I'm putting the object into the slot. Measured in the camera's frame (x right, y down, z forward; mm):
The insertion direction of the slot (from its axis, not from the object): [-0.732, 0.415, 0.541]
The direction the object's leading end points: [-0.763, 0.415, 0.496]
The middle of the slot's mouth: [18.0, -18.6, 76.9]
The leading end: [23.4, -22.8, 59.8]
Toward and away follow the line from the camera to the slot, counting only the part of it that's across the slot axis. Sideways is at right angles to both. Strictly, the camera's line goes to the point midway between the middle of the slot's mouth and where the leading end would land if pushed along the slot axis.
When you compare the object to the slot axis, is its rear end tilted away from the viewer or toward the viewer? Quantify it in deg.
away, 2.8°
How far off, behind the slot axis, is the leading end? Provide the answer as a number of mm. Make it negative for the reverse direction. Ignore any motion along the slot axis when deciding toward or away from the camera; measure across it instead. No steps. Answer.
-10.5
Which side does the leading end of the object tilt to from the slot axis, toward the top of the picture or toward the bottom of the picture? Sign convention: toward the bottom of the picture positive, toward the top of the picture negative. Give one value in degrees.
-1.2
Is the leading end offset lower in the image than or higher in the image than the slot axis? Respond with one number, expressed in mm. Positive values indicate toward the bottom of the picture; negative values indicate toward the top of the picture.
-2.2
